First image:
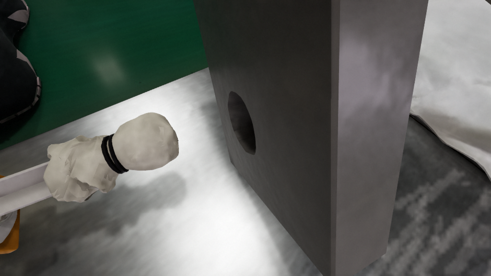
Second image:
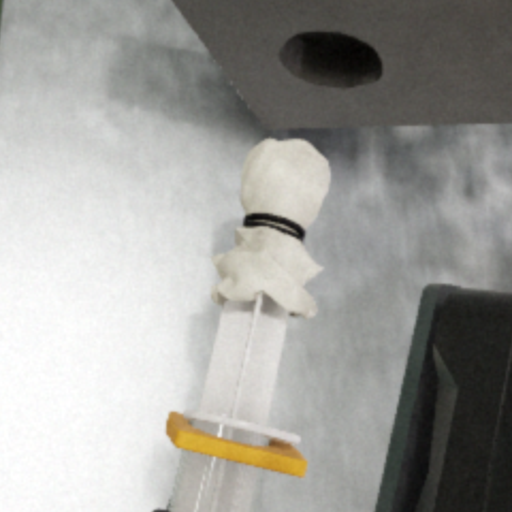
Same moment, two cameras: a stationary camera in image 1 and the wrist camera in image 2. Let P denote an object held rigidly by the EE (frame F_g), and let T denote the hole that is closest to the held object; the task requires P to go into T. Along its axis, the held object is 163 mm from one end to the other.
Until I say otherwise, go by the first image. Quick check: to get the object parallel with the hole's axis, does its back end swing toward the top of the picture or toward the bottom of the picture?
up

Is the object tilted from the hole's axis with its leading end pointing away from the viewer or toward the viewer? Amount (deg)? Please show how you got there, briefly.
Leading end at (175, 133)
50 mm back along its center line: (21, 191)
If it were straight, that would be at (2, 187)
The difference has a component of 14.5 px away from the viewer
At about 2.47 px/mm, that's 14.5 / 2.47 = 5.9 mm
Its back end leans asin(5.9 / 50) = 7° that way, so its leading end points toward the viewer
Answer: 7 degrees toward
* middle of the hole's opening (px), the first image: (240, 124)
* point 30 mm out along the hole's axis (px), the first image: (160, 150)
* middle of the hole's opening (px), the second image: (331, 61)
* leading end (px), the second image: (294, 144)
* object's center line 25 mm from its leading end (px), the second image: (270, 253)
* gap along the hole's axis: 23.4 mm
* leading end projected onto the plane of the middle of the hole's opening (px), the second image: (310, 56)
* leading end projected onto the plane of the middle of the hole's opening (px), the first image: (235, 115)
